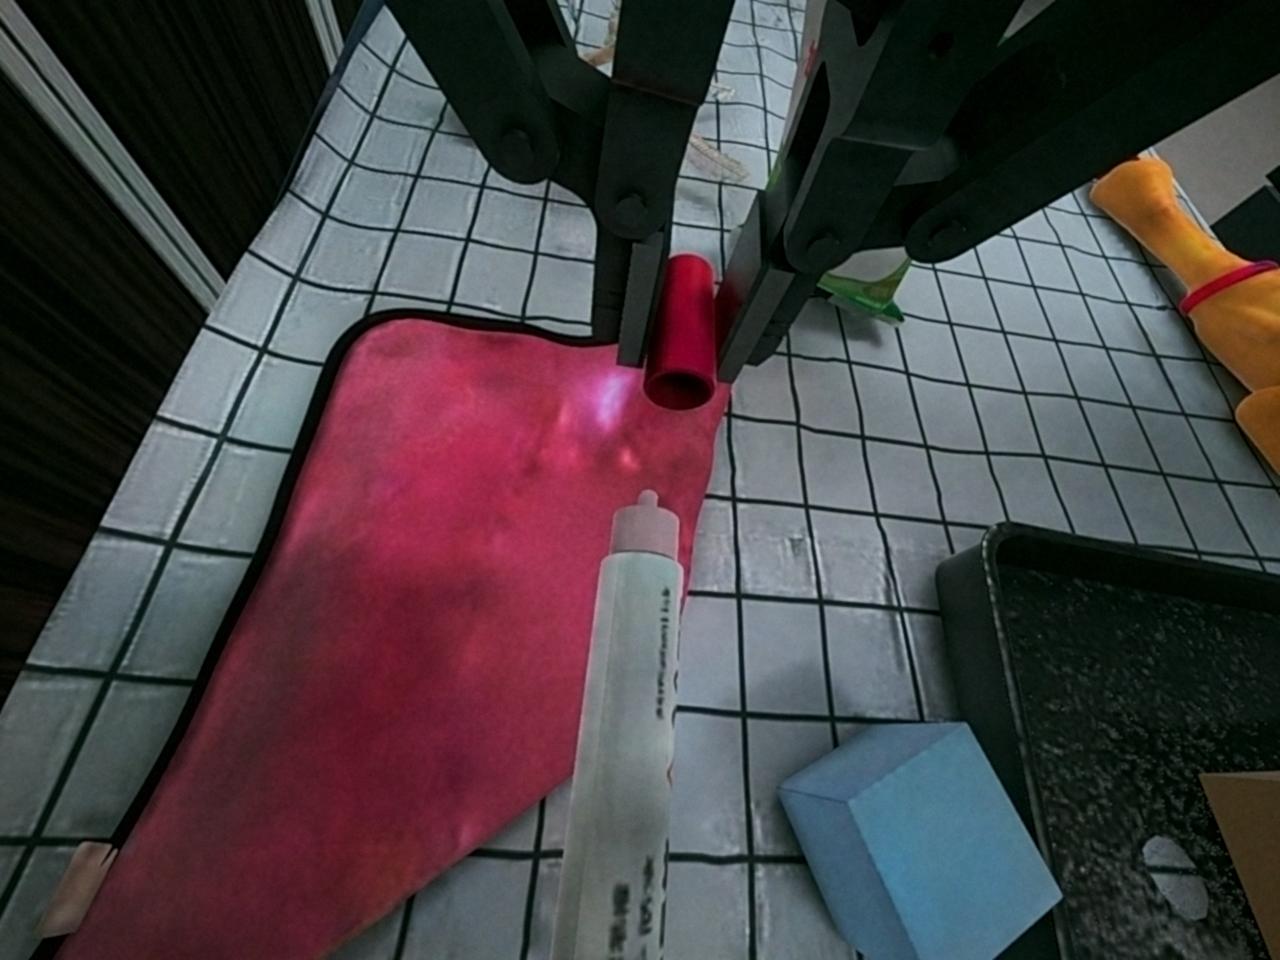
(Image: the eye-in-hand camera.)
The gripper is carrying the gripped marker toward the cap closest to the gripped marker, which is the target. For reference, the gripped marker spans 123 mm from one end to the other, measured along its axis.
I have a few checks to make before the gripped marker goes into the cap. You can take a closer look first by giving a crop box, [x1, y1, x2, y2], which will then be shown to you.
[430, 290, 890, 750]
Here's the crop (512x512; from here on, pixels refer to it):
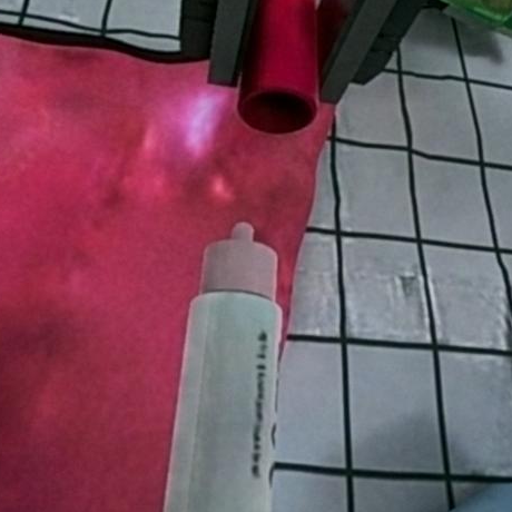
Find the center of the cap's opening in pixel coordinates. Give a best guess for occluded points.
(277, 113)
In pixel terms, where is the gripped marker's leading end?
(243, 223)
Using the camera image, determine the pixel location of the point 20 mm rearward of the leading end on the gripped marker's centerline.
(233, 334)
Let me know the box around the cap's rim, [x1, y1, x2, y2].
[242, 91, 311, 133]
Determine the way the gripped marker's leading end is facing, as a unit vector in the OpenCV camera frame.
[0.09, -0.89, 0.45]
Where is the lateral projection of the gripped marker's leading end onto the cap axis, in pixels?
(270, 230)
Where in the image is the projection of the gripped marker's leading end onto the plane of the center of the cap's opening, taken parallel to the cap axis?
(253, 105)
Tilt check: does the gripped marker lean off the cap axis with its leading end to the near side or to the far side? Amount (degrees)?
1° to the far side
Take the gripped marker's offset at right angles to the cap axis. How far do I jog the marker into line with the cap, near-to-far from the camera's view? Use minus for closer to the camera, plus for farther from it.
+2 mm
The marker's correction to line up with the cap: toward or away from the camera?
Away
